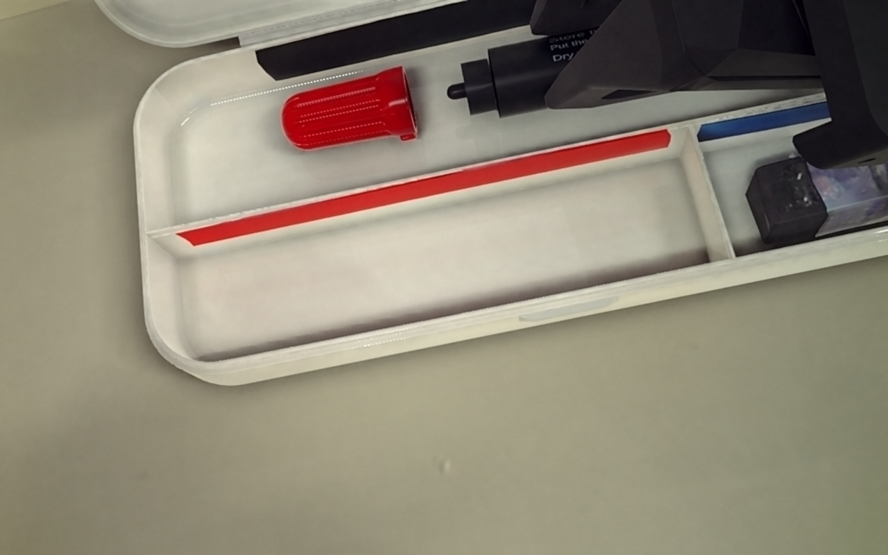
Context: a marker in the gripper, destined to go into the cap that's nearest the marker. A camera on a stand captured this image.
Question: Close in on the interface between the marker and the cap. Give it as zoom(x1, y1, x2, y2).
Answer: zoom(390, 10, 590, 210)
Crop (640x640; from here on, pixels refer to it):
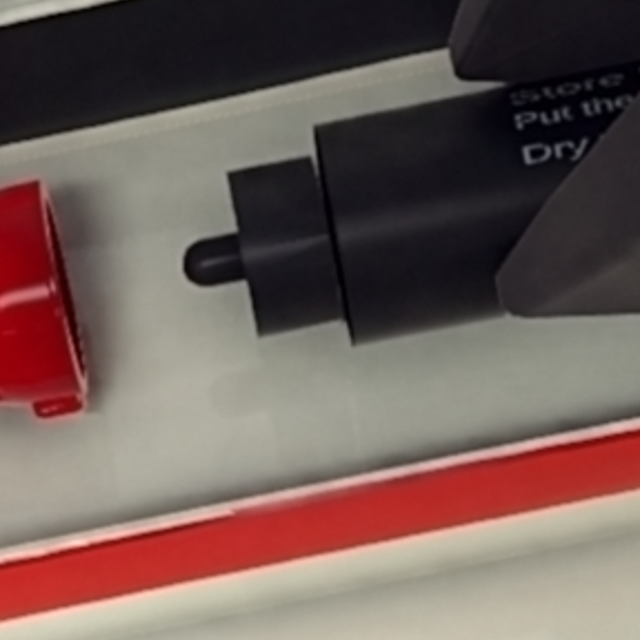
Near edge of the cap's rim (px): x=59, y=290
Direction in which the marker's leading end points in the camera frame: [-0.98, 0.18, 0.06]
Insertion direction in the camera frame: [-0.98, 0.19, 0.06]
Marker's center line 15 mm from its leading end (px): x=363, y=232
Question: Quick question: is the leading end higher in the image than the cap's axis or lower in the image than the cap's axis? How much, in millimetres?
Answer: 0 mm
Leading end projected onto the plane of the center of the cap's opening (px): x=64, y=292
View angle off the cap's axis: 87 degrees
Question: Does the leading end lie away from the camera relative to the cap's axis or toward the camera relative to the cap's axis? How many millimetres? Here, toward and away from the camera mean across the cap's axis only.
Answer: Can't tell exactly from this view: somewhere between 5 mm toward and 9 mm away. A closer look or another angle would help.
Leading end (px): x=181, y=268
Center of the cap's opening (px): x=64, y=289
